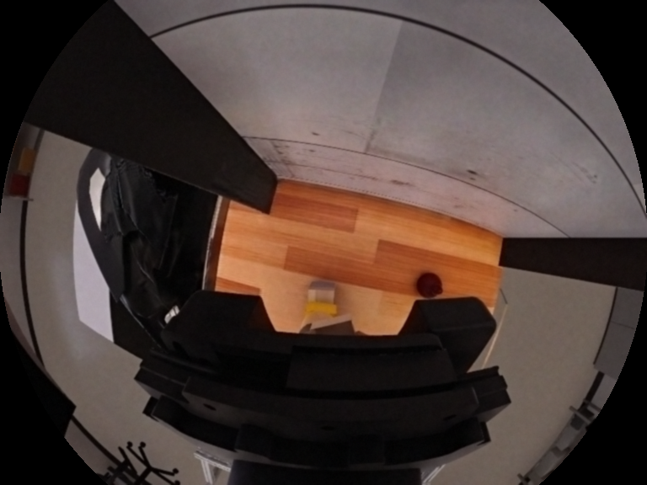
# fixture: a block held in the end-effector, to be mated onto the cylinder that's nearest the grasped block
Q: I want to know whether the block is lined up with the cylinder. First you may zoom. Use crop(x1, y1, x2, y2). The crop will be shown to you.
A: crop(250, 270, 380, 400)
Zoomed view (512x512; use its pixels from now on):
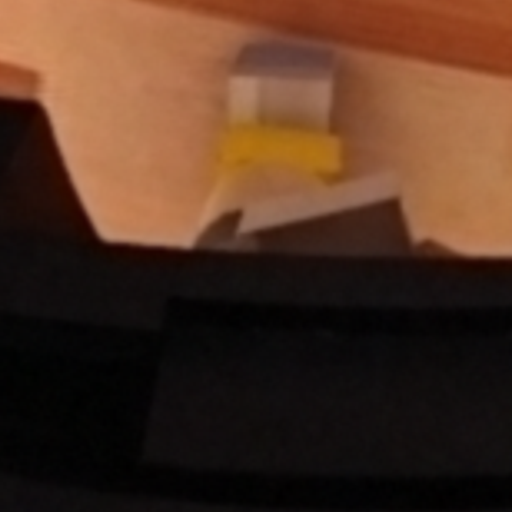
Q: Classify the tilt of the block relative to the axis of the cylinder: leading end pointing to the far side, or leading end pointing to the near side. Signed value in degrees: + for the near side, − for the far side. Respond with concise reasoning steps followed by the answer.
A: If it were straight, the block would be seen about 24° from end-on
It's seen about 24° from end-on
Its back end leans 24 - 24 = 0°
Final answer: 0
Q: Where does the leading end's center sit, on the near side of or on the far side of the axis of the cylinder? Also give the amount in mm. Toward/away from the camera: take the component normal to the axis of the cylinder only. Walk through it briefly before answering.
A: Leading end at (338,254), cylinder at (262,273)
Gap along the axis ≈ 3.2 mm
Pushed straight on, it lands at (338,247)
Its miss has a component of 32.4 px to the near side
Scale that way ≈ 4.46 px/mm
Offset = 32.4 / 4.46 = 7.3 mm
Final answer: 7.3 mm to the near side
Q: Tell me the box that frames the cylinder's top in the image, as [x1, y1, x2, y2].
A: [186, 204, 339, 338]
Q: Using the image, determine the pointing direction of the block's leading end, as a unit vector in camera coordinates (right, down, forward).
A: [0.06, -0.01, 1.00]
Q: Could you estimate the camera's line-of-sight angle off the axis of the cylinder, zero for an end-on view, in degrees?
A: 26
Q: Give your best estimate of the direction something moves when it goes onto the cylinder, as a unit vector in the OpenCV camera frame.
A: [0.05, -0.01, 1.00]
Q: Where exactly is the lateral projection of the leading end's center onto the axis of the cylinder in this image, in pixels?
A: (261,280)
